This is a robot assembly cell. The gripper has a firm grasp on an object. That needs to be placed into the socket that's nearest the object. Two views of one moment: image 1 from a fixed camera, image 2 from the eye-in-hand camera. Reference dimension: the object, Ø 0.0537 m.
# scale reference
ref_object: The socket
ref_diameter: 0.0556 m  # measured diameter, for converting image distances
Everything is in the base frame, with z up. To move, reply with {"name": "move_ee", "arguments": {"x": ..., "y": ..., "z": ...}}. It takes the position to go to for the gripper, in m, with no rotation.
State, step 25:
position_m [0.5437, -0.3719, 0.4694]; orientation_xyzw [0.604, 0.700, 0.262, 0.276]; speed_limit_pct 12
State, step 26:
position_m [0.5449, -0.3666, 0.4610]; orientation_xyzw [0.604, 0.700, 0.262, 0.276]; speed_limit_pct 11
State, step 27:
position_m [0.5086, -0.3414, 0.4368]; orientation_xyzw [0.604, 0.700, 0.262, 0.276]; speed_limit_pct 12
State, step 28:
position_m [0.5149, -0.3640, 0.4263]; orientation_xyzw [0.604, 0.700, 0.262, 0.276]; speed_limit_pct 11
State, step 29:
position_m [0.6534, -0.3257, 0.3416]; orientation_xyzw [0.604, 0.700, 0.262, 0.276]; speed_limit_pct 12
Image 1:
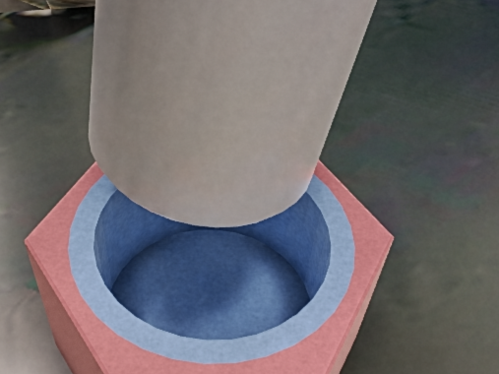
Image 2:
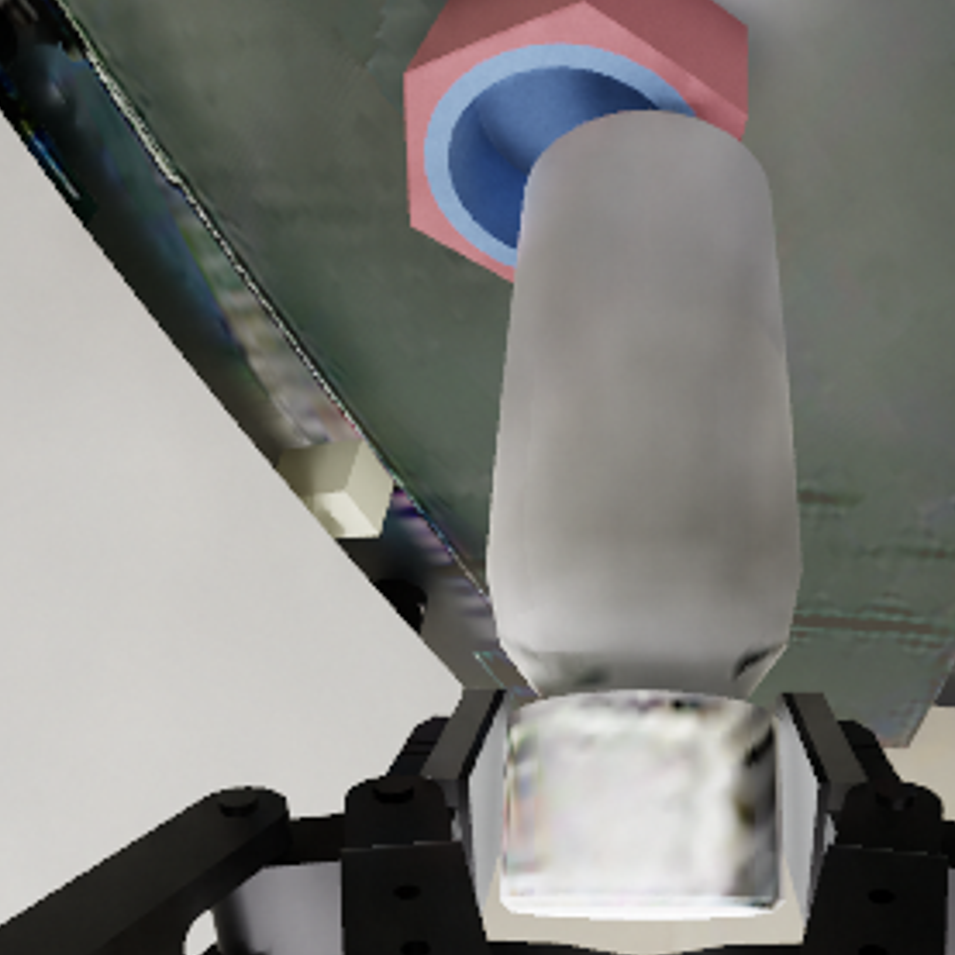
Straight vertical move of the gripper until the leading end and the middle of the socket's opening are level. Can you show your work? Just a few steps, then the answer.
Now at [0.6534, -0.3257, 0.3416]
Move by [0.0000, 0.0000, -0.0085]
x: 0.6534 + 0.0000 = 0.6534
y: -0.3257 + 0.0000 = -0.3257
z: 0.3416 - 0.0085 = 0.3331
So: {"name": "move_ee", "arguments": {"x": 0.6534, "y": -0.3257, "z": 0.3331}}
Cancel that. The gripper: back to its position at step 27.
{"name": "move_ee", "arguments": {"x": 0.5086, "y": -0.3414, "z": 0.4368}}
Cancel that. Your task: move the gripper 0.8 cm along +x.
{"name": "move_ee", "arguments": {"x": 0.6614, "y": -0.3257, "z": 0.3416}}
